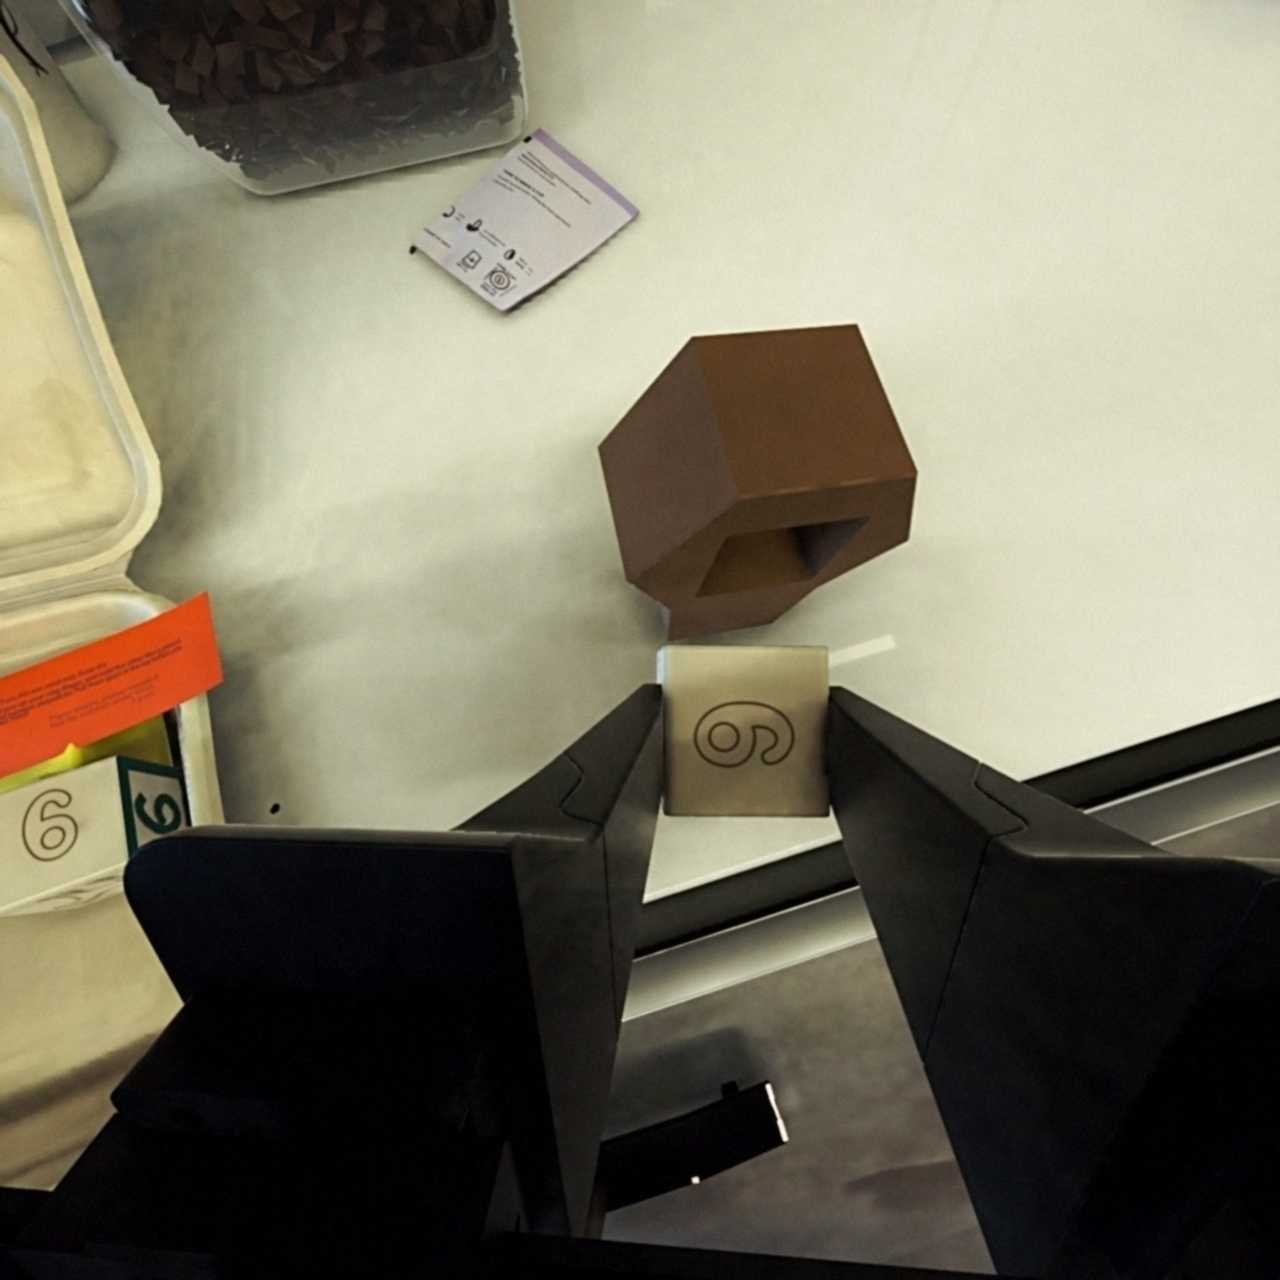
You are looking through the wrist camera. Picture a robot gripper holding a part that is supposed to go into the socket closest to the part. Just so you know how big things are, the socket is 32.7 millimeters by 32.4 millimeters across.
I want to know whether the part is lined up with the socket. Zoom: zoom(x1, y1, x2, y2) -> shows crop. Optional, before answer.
zoom(430, 440, 990, 1000)
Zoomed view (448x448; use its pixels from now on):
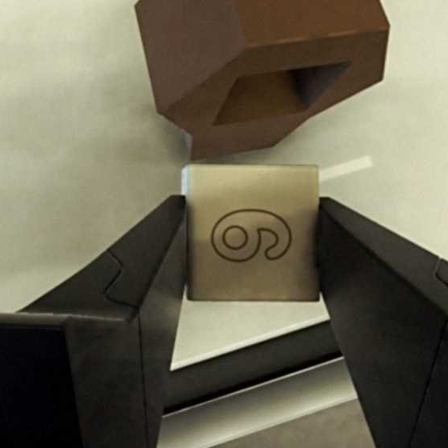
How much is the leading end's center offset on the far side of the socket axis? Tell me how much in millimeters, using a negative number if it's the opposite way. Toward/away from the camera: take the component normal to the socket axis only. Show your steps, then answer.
Leading end at [242, 167], socket at [275, 96]
Gap along the axis ≈ 20.5 mm
Pushed straight in, it lands at [222, 96]
Its miss has a component of 16.1 px nearer to the camera
Scale that way ≈ 1.33 px/mm
Offset = 16.1 / 1.33 = 12.1 mm
=> -12.1
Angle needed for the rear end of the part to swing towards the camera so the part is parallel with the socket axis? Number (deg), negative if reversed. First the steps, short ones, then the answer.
If it were straight, the part would be seen about 77° from end-on
It's seen about 87° from end-on
Its rear end leans 87 - 77 = 10° further from the camera, so its leading end points nearer to the camera
=> 10
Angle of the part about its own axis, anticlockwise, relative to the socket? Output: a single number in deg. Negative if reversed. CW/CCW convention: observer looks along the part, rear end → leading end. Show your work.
Across its leading end, its midline runs from [184, 167] to [299, 168]
Matched to the socket, that would run from [185, 166] to [297, 168]
So it's rolled about 6° anticlockwise
=> 6
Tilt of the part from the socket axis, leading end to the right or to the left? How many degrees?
Right, 15 degrees
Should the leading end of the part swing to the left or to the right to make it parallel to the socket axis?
Left
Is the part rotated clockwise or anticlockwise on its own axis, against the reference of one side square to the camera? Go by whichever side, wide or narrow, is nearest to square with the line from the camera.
Clockwise
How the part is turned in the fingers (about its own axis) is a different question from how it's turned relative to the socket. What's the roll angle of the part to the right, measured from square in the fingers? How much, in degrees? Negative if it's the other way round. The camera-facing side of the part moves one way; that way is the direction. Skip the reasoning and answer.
5
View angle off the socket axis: 69 degrees
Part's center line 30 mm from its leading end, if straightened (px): [273, 286]
